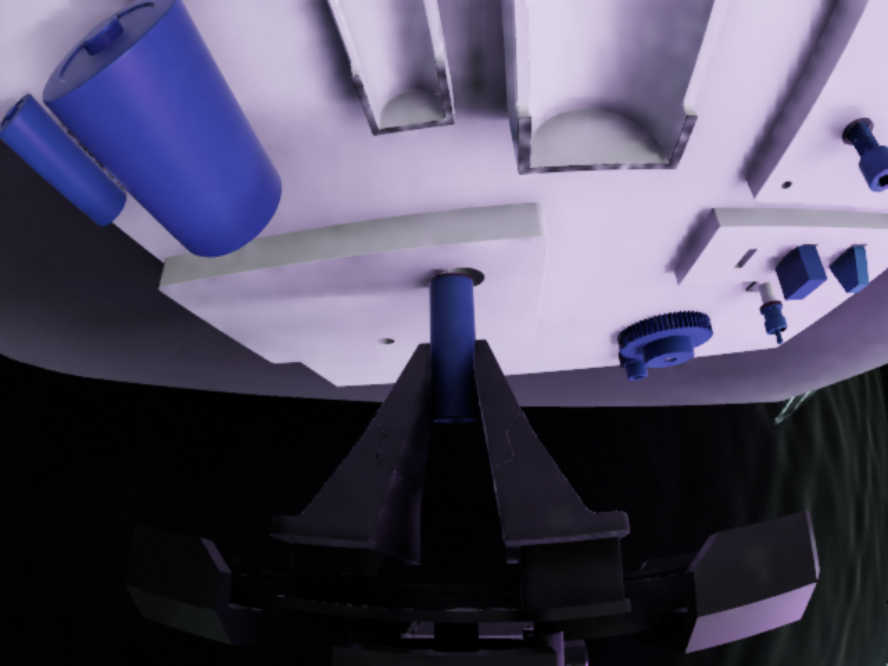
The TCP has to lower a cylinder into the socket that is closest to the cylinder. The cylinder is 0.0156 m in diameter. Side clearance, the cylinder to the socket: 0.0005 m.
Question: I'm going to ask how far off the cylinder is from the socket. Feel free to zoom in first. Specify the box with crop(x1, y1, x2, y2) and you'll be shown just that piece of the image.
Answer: crop(340, 240, 570, 470)
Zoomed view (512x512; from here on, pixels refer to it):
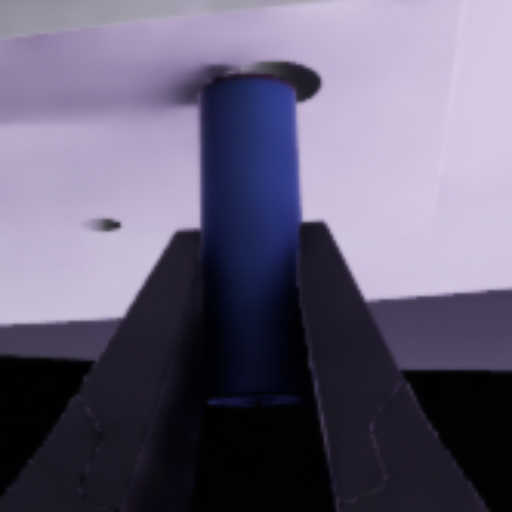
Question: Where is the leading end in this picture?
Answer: (246, 91)
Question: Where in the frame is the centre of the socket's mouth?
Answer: (269, 86)
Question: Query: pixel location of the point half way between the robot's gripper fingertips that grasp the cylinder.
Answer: (260, 234)
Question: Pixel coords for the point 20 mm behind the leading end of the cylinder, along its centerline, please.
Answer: (251, 211)
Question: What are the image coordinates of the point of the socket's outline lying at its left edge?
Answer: (217, 89)
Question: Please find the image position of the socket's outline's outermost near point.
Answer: (268, 61)
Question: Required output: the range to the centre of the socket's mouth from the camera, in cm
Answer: 16.2 cm
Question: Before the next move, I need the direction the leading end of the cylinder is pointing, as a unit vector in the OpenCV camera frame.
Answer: [-0.03, -0.96, 0.29]
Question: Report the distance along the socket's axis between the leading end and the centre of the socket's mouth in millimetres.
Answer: 2 mm
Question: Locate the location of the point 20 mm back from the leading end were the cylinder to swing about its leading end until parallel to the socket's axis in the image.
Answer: (252, 208)
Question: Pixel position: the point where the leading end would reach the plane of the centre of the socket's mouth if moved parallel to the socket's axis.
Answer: (246, 80)
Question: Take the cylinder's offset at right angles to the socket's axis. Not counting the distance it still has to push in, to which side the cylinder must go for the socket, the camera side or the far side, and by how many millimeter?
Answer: To the far side, 3 mm.
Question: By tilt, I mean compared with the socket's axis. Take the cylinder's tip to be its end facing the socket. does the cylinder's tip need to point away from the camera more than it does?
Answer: yes
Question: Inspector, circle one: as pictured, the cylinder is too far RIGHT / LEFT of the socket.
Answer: Left
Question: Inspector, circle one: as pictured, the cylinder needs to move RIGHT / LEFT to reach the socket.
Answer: Right
